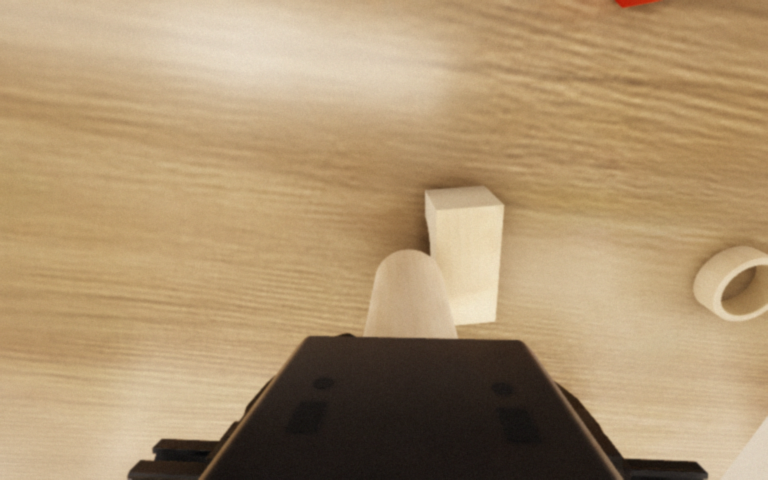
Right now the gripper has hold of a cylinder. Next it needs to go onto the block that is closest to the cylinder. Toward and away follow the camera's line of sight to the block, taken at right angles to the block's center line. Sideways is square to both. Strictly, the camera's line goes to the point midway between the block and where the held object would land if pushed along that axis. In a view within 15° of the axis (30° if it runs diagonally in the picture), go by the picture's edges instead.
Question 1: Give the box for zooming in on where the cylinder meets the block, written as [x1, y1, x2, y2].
[270, 170, 580, 480]
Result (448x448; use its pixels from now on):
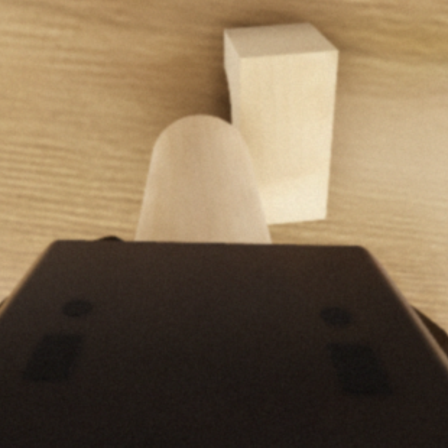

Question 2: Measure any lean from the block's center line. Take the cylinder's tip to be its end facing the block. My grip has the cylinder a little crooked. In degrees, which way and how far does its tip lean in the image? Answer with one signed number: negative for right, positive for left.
-3.1°

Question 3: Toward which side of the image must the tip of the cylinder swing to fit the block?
Left

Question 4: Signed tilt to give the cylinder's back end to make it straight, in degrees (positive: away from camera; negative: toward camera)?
+10.6°

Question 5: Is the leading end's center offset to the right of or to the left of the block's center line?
left

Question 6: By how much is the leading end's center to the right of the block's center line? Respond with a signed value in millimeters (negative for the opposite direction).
-26.7
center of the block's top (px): (286, 144)
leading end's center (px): (200, 160)
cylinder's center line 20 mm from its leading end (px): (201, 187)
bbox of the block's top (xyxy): [239, 49, 339, 227]
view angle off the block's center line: 33.0°
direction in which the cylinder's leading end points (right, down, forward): [0.05, -0.28, 0.96]
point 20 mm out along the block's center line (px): (304, 178)
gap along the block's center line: 5.5 mm
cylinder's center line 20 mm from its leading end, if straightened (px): (209, 197)
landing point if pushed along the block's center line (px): (198, 151)
